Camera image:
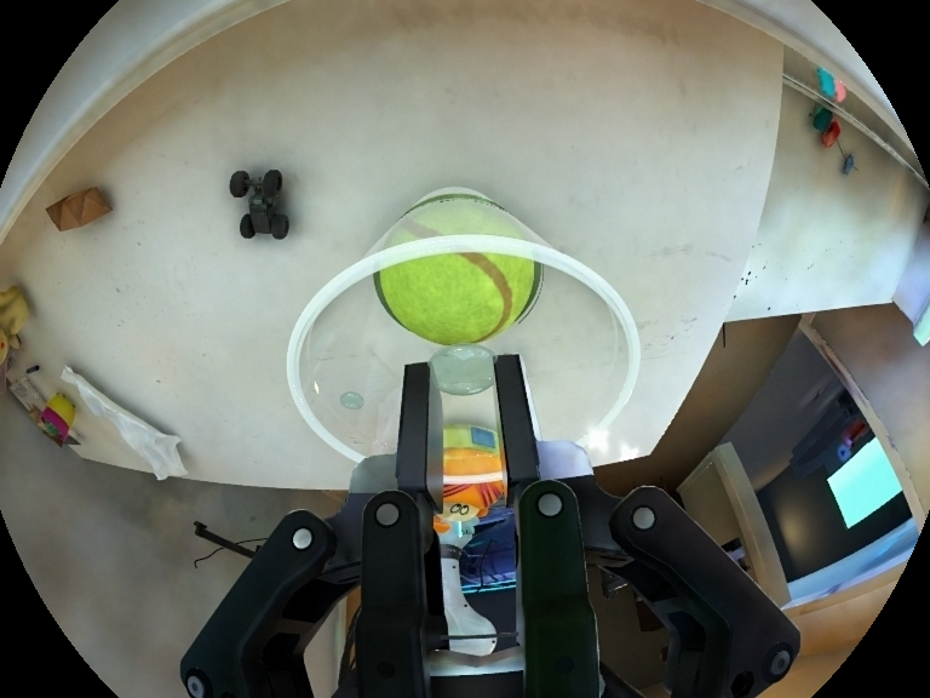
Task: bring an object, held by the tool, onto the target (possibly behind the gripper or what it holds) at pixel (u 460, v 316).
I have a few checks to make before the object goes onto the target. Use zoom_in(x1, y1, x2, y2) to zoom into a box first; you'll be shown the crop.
zoom_in(350, 250, 550, 450)
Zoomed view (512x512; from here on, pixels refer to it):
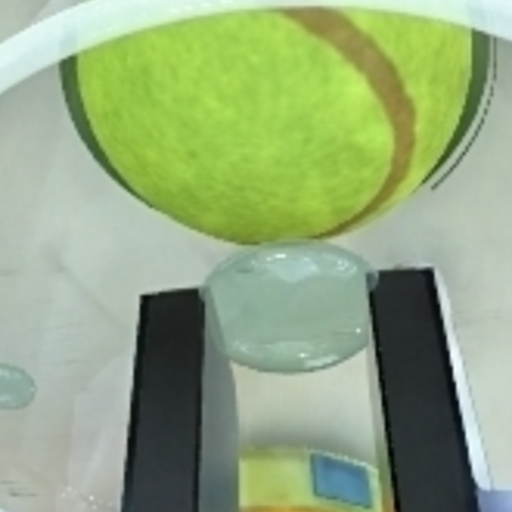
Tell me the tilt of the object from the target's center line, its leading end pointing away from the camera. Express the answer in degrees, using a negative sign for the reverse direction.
-8.2
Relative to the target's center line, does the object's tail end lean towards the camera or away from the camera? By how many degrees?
8.2° away
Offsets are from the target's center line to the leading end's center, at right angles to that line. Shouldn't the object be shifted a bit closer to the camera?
No
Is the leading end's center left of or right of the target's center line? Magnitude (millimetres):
0.2 mm left
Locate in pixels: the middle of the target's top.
(283,170)
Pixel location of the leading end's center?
(290,287)
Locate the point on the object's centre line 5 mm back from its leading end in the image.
(293,325)
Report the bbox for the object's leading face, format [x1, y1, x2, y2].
[200, 229, 380, 337]
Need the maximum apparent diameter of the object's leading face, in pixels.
181
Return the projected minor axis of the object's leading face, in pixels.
108
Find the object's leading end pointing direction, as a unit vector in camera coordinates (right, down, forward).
[-0.05, -0.78, 0.62]
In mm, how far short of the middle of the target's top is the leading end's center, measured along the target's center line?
26.1 mm
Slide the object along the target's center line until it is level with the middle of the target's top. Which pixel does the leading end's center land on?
(280,147)
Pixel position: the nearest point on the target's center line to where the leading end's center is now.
(294,310)
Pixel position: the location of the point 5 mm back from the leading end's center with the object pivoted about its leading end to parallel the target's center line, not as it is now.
(293,321)
